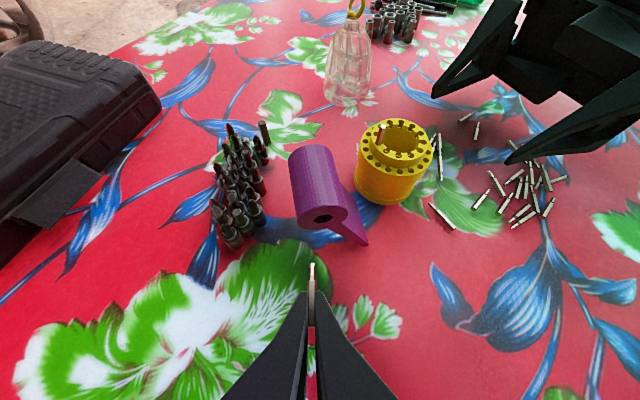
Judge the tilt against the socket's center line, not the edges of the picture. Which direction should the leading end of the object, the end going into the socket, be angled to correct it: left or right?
left
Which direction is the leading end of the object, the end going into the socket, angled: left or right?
right
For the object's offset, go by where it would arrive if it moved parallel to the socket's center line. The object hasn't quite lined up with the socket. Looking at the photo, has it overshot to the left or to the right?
It has overshot to the left.
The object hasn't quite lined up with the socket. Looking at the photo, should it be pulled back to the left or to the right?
It should be pulled back to the right.
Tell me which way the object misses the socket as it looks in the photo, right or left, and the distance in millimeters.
Left, 9.3 millimeters
